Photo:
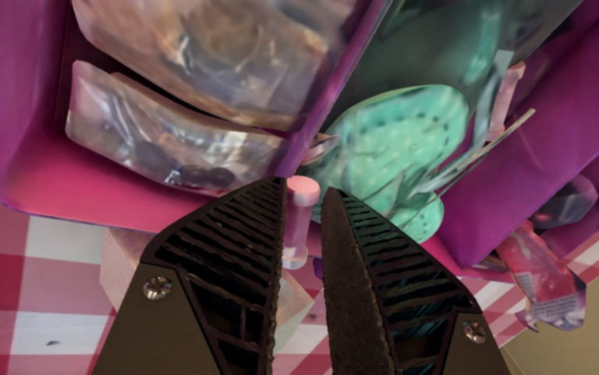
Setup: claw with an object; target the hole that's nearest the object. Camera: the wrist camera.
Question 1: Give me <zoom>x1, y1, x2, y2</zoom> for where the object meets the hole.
<zoom>200, 130, 420, 350</zoom>
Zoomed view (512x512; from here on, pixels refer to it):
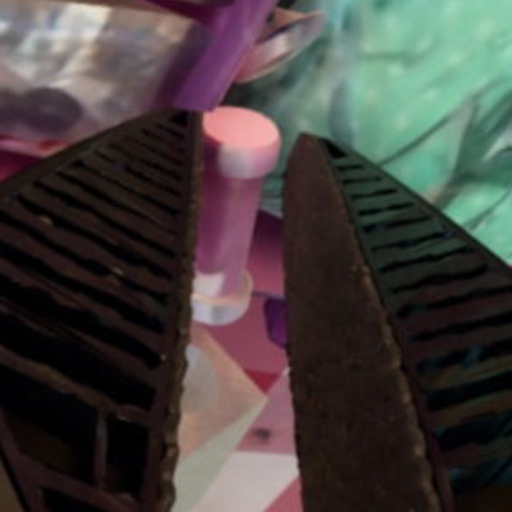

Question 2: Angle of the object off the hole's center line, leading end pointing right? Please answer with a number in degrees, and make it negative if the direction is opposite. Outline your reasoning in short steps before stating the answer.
Leading end at [210, 300]
30 mm back along its center line: [244, 148]
If it were straight, that would be at [285, 163]
The difference has a component of 43.3 px left
At about 6.86 px/mm, that's 43.3 / 6.86 = 6.3 mm
Its tail end leans asin(6.3 / 30) = 12° that way, so its leading end points right
So: 12

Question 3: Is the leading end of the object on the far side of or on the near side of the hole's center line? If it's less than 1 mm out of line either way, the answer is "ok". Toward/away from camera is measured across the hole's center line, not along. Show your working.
Leading end at [210, 300], hole at [177, 374]
Gap along the axis ≈ 16.1 mm
Pushed straight in, it lands at [177, 360]
Its miss has a component of 11.5 px to the far side
Scale that way ≈ 4.39 px/mm
Offset = 11.5 / 4.39 = 2.6 mm
So: Far side
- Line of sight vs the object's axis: 48°
